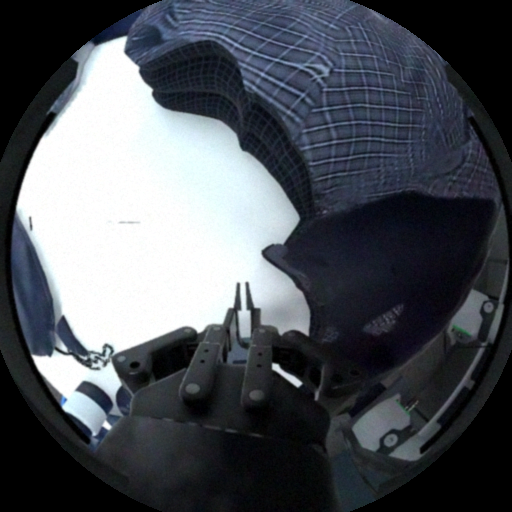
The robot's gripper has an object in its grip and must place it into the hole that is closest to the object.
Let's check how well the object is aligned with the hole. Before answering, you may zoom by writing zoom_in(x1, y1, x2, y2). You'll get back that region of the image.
zoom_in(200, 260, 330, 390)
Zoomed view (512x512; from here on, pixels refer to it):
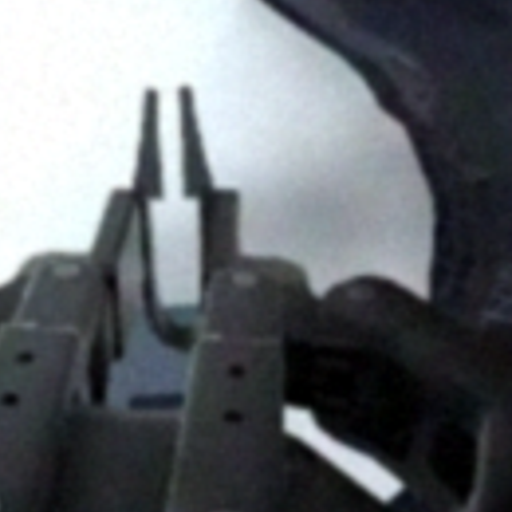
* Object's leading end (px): (182,342)
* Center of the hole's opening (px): (169,408)
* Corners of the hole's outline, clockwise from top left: (127,395), (207,390), (212,419), (128,425)
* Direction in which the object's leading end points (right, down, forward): [0.01, 0.92, 0.39]
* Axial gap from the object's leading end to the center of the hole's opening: 2.53 cm
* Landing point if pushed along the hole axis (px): (186,414)
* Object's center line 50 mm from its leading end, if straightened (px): (175,165)
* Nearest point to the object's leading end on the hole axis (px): (164,336)
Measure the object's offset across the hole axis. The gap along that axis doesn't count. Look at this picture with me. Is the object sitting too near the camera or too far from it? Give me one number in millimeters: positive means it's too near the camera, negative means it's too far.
+3.3 mm
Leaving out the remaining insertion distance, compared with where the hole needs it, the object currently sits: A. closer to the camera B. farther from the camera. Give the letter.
A
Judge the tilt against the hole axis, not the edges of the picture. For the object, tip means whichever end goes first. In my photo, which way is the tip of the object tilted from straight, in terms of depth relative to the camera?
Away from the camera
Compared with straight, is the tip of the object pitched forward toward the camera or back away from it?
The tip is pitched back away from the camera.
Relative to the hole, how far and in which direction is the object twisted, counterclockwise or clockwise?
It's twisted 11° clockwise.
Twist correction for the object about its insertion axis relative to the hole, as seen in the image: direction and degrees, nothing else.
counterclockwise 11°
